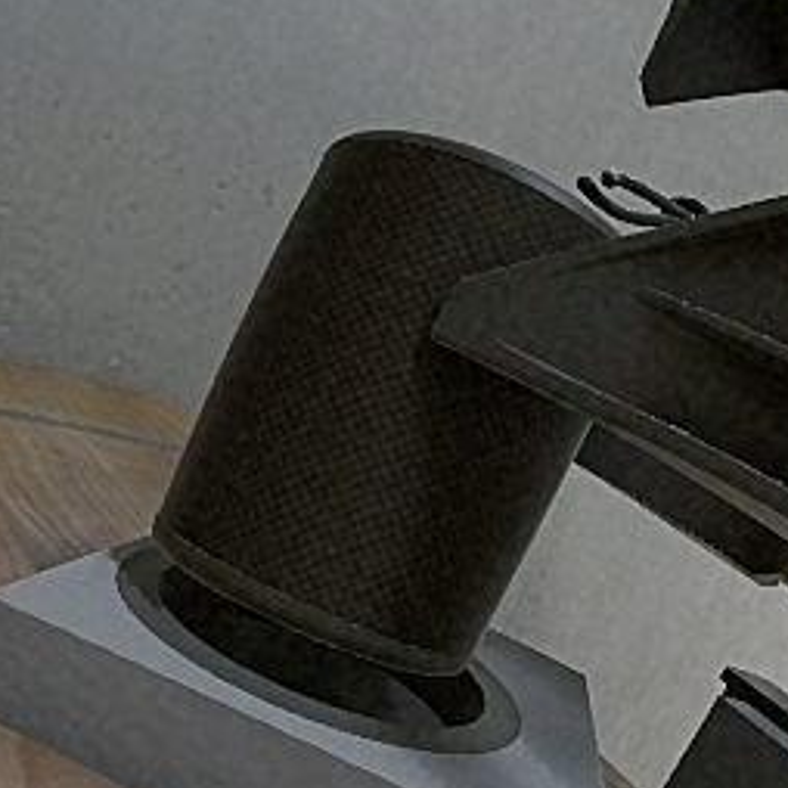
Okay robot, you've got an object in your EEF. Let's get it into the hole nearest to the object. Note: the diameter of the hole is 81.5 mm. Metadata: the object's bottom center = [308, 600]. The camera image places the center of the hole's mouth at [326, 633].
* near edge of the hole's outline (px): [304, 696]
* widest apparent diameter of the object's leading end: 334 px
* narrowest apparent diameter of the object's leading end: 60 px
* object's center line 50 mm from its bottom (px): [399, 406]
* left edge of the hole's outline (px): [164, 570]
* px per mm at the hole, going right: 4.3
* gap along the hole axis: 5 mm
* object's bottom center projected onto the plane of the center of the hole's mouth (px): [300, 618]
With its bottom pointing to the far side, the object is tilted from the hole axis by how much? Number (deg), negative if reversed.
-6
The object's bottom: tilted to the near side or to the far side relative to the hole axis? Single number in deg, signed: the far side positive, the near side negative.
-6
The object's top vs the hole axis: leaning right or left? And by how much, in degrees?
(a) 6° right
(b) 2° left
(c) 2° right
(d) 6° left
c
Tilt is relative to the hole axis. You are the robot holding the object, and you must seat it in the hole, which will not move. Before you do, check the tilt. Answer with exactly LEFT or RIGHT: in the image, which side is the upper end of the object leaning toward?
RIGHT
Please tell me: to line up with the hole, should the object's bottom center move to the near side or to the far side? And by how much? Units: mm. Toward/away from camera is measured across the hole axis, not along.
Hard to tell from this view: probably between 9 mm to the near side and 2 mm to the far side. I'd look again from closer, or from another side.
